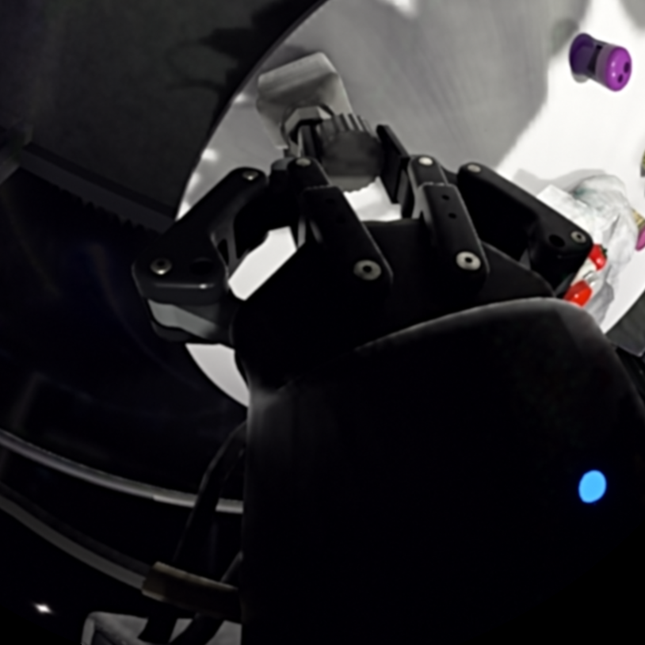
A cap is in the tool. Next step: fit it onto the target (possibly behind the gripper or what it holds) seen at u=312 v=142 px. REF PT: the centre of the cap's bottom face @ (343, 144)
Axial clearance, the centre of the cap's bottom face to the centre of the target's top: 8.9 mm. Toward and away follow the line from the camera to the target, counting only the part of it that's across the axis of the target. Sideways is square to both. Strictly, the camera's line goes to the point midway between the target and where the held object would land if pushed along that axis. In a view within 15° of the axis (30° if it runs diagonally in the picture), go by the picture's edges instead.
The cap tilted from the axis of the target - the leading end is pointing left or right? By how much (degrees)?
0°
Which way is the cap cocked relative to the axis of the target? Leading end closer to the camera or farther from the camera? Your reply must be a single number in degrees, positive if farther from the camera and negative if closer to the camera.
0
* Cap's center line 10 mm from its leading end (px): (347, 154)
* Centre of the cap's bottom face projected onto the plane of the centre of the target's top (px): (340, 137)
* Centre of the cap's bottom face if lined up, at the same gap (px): (314, 149)
